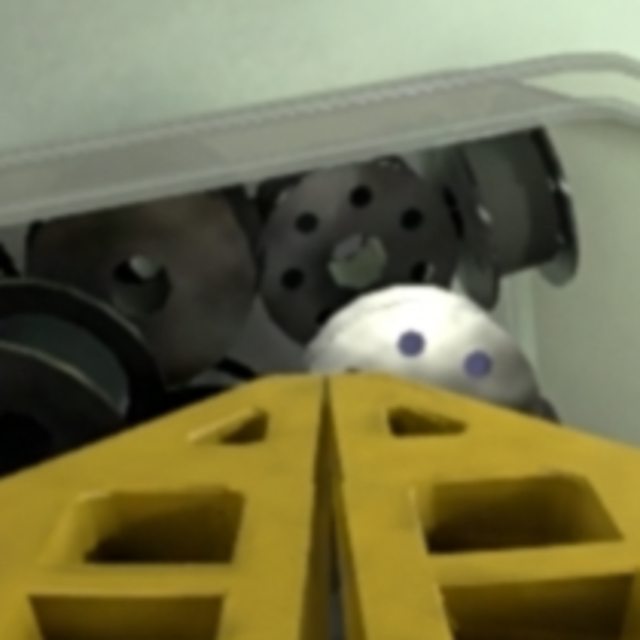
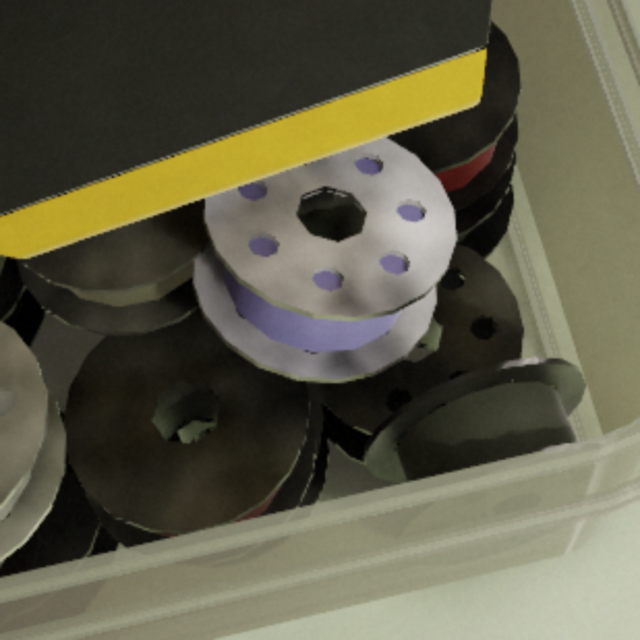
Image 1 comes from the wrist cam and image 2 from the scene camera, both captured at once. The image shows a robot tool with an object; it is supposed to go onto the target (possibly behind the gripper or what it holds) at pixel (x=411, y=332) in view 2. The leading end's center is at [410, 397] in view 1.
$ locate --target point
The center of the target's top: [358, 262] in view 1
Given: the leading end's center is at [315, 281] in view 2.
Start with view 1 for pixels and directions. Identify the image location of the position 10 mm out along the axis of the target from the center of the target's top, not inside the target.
[384, 299]
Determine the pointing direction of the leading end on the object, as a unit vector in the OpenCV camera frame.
[-0.07, 0.00, 1.00]
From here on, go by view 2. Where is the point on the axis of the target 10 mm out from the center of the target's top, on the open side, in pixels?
[408, 282]
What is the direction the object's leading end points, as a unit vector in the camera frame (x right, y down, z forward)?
[-0.19, 0.72, 0.67]
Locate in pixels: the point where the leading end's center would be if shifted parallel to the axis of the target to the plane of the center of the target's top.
[325, 355]
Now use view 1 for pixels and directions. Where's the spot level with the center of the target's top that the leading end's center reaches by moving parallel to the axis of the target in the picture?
[371, 334]
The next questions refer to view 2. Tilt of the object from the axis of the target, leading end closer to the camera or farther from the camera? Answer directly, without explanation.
Closer
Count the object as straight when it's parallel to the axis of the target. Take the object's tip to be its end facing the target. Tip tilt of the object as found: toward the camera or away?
As found, the tip is tilted 10° toward the camera.
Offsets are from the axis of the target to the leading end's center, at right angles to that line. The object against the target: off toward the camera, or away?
toward the camera
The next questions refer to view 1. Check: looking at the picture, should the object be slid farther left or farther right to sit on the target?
Farther left
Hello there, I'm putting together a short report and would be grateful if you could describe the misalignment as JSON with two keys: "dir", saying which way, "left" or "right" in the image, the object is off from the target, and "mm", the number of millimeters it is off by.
{"dir": "right", "mm": 1.3}
